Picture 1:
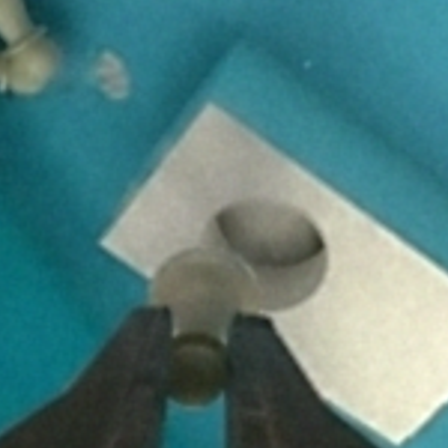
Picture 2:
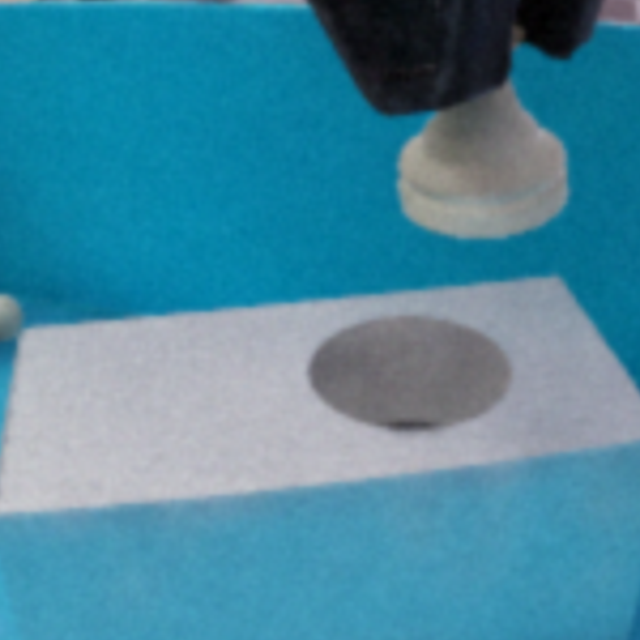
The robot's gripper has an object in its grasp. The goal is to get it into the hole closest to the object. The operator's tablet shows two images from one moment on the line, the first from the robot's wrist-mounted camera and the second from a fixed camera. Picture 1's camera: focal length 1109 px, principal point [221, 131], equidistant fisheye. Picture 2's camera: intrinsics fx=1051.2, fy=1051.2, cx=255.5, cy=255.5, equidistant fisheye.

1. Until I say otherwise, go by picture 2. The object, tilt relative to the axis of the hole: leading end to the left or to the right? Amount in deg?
5.0 deg right
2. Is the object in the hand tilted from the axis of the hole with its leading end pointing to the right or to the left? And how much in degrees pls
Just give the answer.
5.0 deg right
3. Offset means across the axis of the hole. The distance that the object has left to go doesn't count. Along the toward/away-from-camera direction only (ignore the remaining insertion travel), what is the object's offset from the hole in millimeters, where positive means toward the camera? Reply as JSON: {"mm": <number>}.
{"mm": -2}
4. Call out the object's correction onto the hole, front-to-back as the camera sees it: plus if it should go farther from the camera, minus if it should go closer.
-2 mm
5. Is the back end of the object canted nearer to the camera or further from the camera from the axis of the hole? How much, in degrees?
4.3 deg nearer
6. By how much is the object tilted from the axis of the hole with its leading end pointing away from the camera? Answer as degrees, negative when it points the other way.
4.3
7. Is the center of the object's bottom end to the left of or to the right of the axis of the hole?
Right
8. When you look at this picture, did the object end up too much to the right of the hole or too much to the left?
right
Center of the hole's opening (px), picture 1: [262, 256]
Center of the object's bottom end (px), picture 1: [205, 293]
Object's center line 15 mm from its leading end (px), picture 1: [197, 353]
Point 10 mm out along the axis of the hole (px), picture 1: [253, 288]
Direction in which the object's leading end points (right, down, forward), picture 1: [0.06, -0.42, 0.91]
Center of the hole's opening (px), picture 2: [410, 368]
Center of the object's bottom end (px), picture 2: [484, 196]
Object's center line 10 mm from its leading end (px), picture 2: [478, 101]
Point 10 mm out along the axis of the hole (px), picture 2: [412, 284]
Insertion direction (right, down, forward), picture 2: [0.06, 0.88, 0.46]
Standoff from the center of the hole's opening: 19 mm
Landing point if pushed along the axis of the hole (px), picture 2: [475, 361]
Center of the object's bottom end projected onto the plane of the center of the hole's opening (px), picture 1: [227, 231]
